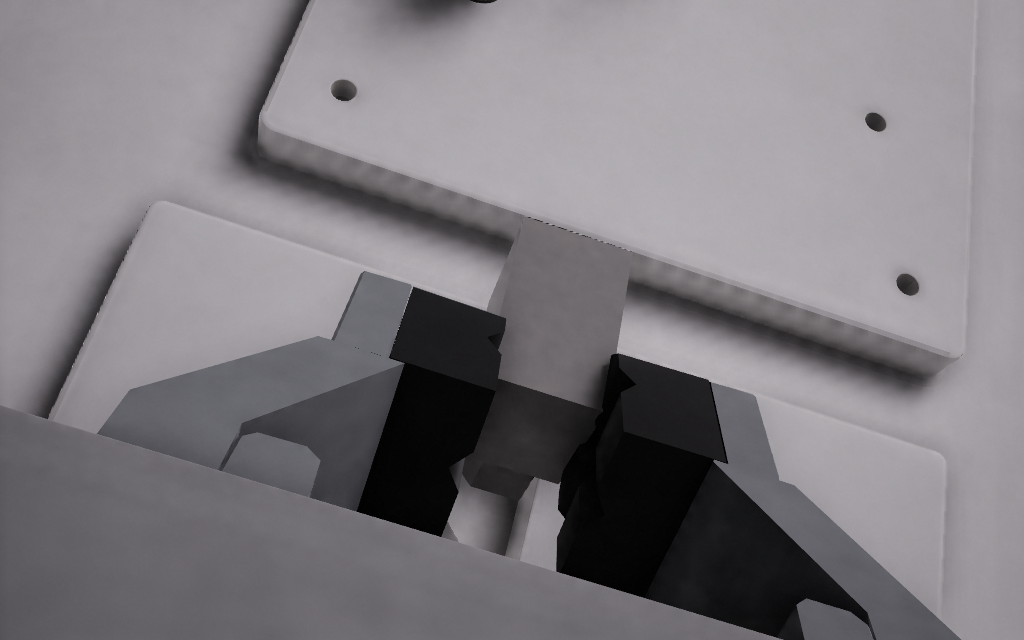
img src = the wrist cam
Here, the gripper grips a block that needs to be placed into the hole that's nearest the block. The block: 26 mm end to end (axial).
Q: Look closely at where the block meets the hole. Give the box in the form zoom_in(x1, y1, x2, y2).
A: zoom_in(270, 170, 740, 640)
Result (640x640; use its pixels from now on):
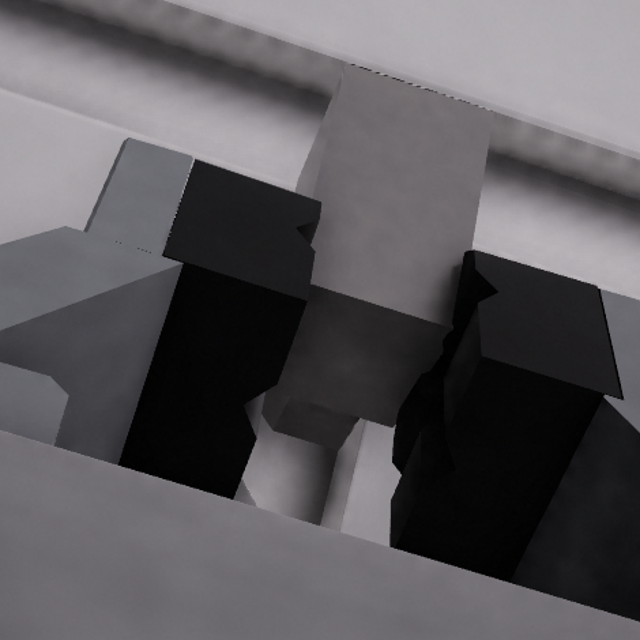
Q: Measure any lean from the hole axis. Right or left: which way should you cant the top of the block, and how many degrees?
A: Left, 2 degrees
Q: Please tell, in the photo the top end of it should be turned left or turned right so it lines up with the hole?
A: left
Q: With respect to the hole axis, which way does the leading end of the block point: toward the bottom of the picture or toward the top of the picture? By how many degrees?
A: 9° down
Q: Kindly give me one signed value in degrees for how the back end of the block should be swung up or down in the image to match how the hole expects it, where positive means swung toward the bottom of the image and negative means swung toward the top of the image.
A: +9°
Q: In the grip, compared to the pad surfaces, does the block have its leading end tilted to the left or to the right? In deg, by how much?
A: 0°
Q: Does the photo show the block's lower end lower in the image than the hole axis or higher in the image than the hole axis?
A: Higher
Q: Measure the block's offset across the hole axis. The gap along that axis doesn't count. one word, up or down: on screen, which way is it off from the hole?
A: up
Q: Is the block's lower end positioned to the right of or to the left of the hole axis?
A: Left
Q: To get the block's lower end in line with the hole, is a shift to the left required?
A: No
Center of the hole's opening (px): (309, 432)
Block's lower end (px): (313, 355)
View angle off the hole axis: 21°
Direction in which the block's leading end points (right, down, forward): [-0.26, 0.56, 0.79]
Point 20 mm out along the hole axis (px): (362, 361)
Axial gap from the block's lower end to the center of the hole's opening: 9.9 mm
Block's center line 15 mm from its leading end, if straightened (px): (355, 293)
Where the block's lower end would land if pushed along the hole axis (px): (290, 390)
